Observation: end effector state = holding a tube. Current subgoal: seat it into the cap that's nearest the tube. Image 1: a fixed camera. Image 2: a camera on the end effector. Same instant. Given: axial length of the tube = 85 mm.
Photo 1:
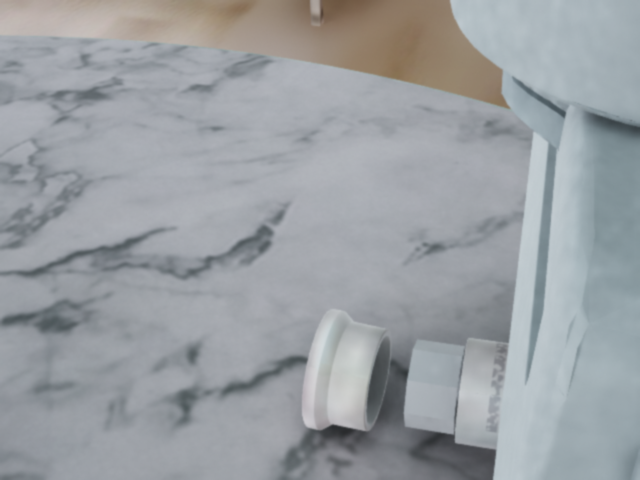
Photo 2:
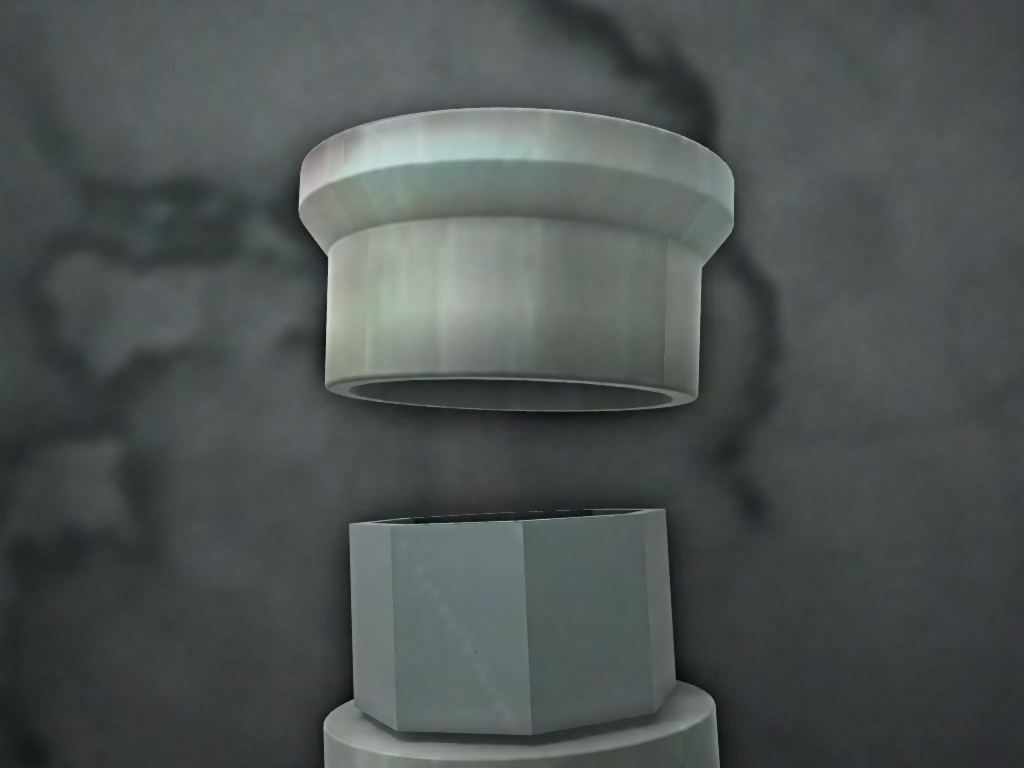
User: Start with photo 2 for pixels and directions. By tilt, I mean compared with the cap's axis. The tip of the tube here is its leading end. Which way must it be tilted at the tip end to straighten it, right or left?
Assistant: right
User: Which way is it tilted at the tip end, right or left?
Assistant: left
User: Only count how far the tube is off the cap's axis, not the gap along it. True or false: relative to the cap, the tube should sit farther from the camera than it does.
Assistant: True
